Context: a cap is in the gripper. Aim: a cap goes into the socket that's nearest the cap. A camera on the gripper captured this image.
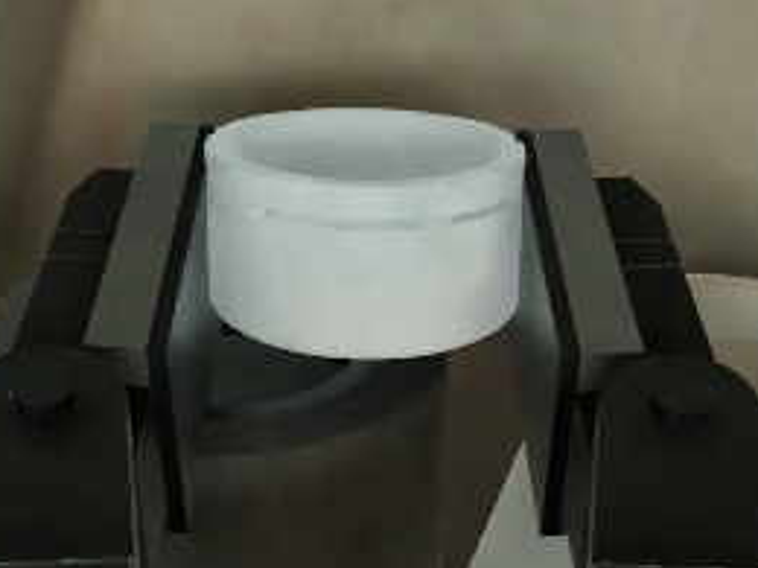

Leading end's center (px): (363, 303)
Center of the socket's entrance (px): (215, 327)
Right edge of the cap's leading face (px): (515, 300)
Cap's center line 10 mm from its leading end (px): (364, 208)
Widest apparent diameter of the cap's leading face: 307 px
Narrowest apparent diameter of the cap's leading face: 110 px
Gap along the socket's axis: 7 mm
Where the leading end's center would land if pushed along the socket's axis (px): (363, 366)

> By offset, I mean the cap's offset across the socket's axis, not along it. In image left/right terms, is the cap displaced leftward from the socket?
No

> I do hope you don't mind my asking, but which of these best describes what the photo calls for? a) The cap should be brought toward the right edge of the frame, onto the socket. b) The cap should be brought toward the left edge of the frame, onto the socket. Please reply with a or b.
b

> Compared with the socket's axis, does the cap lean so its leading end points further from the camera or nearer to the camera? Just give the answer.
Nearer

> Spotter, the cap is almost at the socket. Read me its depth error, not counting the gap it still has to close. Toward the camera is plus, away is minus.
+8 mm
